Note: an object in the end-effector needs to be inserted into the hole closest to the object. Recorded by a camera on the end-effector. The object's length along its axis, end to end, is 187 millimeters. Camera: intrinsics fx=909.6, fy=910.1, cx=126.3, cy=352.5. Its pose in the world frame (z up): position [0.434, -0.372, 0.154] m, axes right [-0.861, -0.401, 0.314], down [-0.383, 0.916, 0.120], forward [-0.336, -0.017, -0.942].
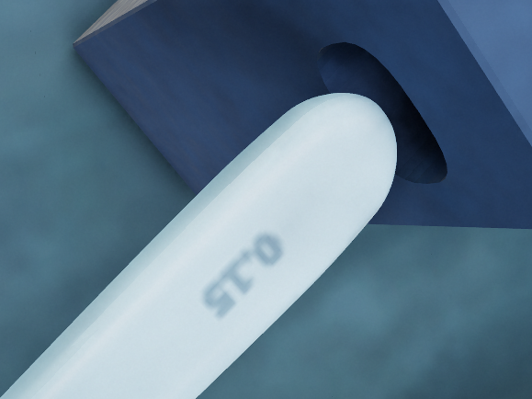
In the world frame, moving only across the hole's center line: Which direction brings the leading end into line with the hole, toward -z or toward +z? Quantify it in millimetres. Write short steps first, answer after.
Move to the right ≈ 0.1 mm, along [-0.88, 0.34, 0.33]
Move further from the camera ≈ 3.3 mm, along [-0.31, 0.12, -0.94]
z: 0.1 × 0.33 + 3.3 × -0.94 = -3.1 mm
=> -z, 3.1 mm
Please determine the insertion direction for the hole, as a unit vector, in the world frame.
[-0.36, -0.93, 0.00]
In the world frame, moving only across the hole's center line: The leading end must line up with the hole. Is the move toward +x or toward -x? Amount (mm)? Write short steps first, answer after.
Move to the right ≈ 0.1 mm, along [-0.88, 0.34, 0.33]
Move further from the camera ≈ 3.3 mm, along [-0.31, 0.12, -0.94]
x: 0.1 × -0.88 + 3.3 × -0.31 = -1.1 mm
=> -x, 1.1 mm
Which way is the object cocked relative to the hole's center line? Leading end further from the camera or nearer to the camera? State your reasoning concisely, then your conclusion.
If it were straight, the object would be seen about 61° from end-on
It's seen about 68° from end-on
Its rear end leans 68 - 61 = 7° further from the camera, so its leading end points nearer to the camera
=> Nearer
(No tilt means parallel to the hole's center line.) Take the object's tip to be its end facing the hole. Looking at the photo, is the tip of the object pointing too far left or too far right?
It's pointing too far right.
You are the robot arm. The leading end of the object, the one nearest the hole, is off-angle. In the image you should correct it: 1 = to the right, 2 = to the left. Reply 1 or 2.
2
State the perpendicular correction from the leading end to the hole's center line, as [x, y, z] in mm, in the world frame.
[-1.1, 0.4, -3.1]
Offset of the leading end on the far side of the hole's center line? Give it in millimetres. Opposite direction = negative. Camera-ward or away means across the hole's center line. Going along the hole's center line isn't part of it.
-3.3
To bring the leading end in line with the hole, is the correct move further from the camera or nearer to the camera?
Further
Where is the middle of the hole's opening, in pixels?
(381, 116)
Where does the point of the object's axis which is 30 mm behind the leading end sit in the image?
(176, 308)
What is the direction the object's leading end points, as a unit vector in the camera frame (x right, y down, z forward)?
[0.73, -0.69, 0.02]
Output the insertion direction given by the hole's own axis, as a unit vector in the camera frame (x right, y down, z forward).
[0.68, -0.72, 0.14]
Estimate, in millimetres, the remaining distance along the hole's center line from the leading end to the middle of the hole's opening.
1.4 mm
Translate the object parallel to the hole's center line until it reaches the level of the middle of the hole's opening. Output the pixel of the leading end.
(391, 103)
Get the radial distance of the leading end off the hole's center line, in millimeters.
3.3 mm
